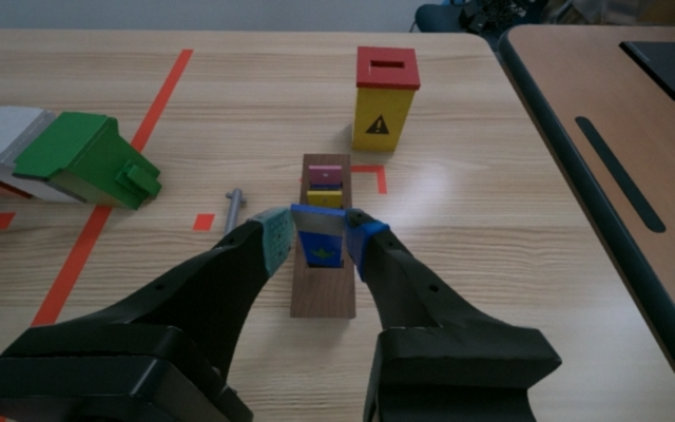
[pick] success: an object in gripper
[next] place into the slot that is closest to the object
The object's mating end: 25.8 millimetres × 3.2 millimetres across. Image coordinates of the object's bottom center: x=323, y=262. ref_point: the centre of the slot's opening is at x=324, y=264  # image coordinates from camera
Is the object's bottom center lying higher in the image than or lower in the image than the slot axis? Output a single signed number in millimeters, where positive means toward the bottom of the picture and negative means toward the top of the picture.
-0.3
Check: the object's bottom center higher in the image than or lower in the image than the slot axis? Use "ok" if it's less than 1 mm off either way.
ok
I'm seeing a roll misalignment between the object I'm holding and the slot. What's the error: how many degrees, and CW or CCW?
8° CW
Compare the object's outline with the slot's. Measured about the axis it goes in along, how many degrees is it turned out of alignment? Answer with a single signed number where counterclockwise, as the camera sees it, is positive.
-8 degrees
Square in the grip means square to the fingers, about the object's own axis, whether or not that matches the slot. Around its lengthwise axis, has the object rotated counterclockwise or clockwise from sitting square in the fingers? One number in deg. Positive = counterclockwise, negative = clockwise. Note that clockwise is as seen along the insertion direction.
-8
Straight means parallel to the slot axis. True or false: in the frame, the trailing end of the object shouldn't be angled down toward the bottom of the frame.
False
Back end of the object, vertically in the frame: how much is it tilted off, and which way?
5°, up
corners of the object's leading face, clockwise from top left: x=307, y=258, x=341, y=263, x=340, y=267, x=306, y=262
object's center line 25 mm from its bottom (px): x=322, y=250
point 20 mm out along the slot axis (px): x=323, y=257
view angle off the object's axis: 19°
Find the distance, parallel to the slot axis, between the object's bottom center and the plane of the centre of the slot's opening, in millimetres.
Can't tell exactly when looking along the axis: probably 0 to 10 mm. A side view would help.
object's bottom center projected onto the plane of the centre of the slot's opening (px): x=324, y=263
